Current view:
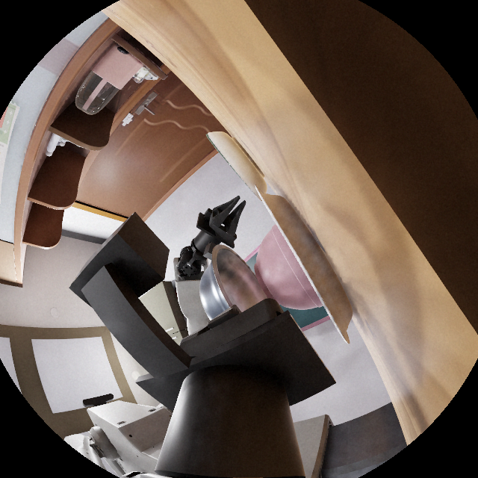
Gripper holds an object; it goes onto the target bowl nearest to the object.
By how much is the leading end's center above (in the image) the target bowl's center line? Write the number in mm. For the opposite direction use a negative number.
3.4
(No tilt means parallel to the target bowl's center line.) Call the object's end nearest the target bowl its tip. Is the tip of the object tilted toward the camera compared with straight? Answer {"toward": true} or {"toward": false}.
{"toward": false}
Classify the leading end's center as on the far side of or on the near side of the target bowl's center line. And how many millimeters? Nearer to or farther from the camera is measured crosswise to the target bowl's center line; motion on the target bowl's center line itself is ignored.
Can't tell exactly from this view: somewhere between 11.0 mm to the near side and 9.0 mm to the far side. I'd look again from closer, or from another side.
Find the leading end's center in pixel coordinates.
(250, 290)
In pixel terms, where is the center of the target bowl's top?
(268, 283)
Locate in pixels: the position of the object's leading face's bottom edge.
(279, 337)
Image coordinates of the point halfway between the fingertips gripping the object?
(236, 311)
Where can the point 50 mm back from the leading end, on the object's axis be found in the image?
(222, 306)
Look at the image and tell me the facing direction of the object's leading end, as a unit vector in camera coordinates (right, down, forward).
[0.80, -0.56, -0.21]
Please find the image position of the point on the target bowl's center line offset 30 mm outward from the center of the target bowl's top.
(250, 293)
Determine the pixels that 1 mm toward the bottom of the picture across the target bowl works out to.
0.7
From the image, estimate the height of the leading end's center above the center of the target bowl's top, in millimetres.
25.0 mm
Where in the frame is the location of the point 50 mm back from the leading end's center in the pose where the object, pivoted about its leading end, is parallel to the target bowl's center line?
(223, 305)
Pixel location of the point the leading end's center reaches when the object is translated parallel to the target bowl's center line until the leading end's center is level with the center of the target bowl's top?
(265, 282)
